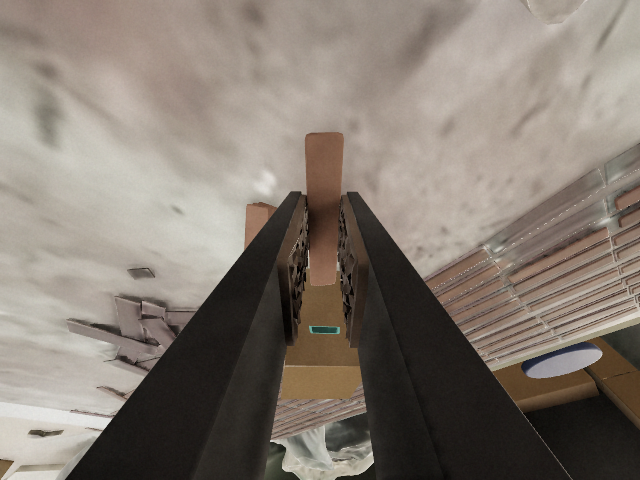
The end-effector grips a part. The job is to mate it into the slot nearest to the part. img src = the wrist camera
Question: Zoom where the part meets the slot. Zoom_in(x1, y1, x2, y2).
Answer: zoom_in(210, 150, 410, 350)
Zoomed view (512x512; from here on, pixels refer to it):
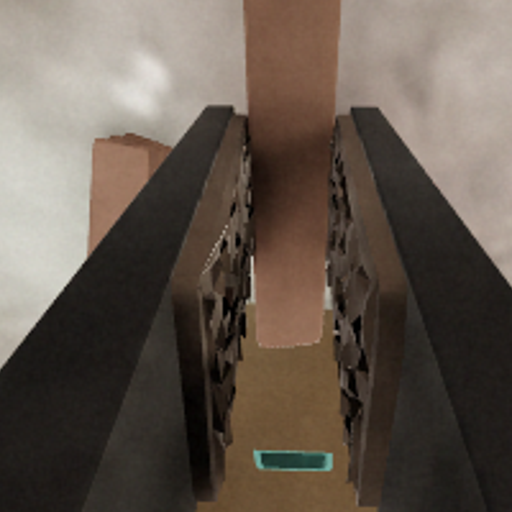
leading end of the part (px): (289, 346)
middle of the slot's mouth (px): (293, 460)
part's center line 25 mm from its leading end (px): (291, 236)
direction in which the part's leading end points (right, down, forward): [0.00, 0.83, 0.56]
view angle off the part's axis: 44°
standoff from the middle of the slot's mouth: 31.7 mm
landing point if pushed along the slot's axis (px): (266, 442)
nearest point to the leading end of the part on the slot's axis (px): (322, 365)

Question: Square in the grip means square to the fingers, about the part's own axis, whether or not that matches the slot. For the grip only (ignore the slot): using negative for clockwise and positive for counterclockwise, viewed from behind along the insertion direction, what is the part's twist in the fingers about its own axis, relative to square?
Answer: 9°

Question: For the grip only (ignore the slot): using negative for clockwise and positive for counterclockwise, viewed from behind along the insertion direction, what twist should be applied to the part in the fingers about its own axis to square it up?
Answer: -9°

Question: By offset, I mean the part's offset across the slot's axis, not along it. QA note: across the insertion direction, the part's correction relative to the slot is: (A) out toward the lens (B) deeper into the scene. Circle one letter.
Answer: A

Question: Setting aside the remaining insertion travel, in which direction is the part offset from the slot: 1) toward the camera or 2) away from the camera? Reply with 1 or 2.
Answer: 2

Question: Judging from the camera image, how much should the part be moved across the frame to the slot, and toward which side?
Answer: 6.8 mm toward the right

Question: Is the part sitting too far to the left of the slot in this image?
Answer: Yes

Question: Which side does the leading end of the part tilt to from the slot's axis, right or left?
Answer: right
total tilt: 9°
